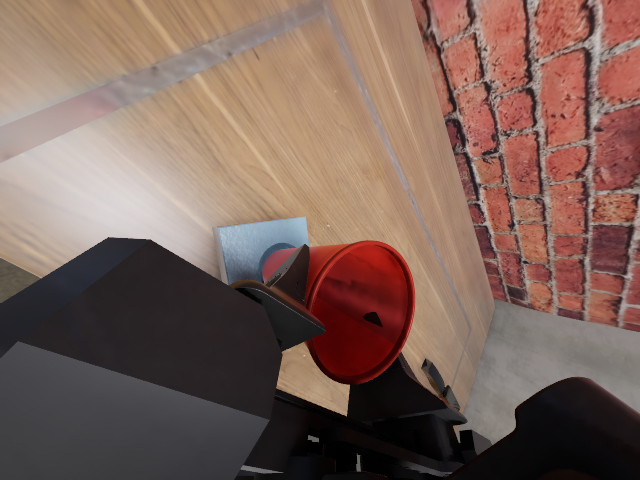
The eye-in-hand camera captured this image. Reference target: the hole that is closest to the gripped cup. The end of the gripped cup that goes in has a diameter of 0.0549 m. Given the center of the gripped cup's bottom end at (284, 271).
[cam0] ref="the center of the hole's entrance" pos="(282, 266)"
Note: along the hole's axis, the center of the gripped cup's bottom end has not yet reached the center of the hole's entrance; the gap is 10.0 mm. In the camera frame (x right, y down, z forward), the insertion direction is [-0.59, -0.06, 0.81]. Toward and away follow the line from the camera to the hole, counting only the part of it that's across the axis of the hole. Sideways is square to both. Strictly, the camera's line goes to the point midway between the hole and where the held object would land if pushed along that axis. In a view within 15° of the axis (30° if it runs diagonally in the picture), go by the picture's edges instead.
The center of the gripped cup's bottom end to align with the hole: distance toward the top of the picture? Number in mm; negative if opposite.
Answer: 3.6
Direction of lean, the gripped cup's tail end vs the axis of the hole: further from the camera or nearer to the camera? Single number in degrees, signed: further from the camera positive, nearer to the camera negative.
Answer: -7.3
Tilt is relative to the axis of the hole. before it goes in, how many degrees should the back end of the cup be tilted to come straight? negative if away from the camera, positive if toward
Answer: -7.3°
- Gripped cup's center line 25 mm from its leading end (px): (293, 274)
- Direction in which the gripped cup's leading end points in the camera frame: [-0.49, -0.01, 0.87]
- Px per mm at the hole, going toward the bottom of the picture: 0.9
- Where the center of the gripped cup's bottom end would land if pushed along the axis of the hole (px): (281, 269)
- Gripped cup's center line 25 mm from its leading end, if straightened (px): (295, 275)
